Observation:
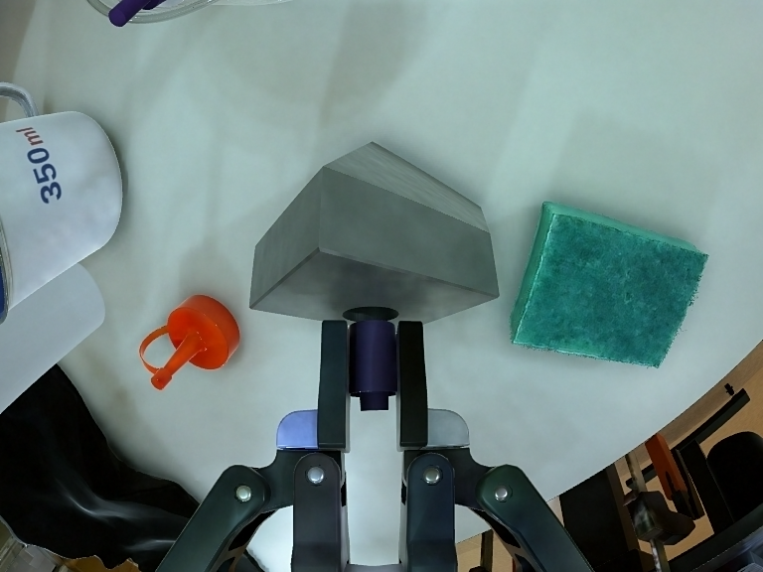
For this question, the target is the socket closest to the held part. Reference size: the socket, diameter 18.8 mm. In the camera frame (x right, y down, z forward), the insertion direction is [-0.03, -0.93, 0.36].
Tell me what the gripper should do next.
Move the held part 2.3 mm nearer to the camera. Then push it straight in.
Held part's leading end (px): (371, 326)
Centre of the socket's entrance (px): (370, 315)
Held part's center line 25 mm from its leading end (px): (374, 401)
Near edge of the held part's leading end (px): (371, 319)
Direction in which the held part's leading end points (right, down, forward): [-0.04, -0.93, 0.37]
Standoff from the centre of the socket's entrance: 3.2 mm
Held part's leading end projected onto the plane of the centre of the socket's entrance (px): (371, 316)
